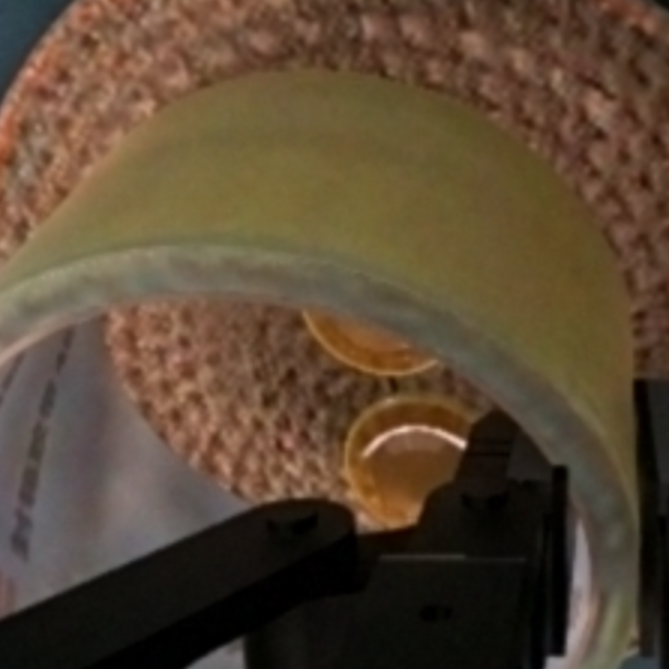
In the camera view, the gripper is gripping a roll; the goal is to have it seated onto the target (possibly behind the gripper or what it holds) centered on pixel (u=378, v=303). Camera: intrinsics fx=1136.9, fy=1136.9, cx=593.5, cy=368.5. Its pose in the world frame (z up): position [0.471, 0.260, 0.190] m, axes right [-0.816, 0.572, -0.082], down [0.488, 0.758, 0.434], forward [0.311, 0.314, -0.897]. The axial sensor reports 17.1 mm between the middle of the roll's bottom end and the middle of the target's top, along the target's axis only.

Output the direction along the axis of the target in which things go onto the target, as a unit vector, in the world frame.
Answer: [0.00, 0.00, -1.00]
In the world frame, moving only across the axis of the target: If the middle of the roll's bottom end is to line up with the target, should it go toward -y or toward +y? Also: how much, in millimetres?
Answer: +y, 0.1 mm
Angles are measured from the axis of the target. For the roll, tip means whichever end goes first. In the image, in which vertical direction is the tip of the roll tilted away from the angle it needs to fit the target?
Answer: Up
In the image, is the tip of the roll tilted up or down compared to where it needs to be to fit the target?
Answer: up
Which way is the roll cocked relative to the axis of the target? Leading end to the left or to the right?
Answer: Left
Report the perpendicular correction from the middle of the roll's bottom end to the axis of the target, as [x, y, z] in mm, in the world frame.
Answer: [-0.2, 0.1, 0.0]
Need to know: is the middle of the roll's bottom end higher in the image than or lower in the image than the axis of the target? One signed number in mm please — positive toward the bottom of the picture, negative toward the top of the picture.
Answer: +0.1
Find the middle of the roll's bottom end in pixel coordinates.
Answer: (350, 345)
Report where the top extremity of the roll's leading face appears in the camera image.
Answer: (311, 68)
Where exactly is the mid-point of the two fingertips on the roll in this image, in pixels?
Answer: (605, 463)
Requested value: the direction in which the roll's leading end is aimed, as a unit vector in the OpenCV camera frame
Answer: [0.01, -0.55, 0.83]
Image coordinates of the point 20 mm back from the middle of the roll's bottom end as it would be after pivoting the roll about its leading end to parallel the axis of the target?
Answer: (311, 403)
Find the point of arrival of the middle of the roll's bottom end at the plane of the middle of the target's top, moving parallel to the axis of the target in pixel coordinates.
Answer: (377, 304)
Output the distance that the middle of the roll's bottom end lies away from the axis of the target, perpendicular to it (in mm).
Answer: 0.2 mm
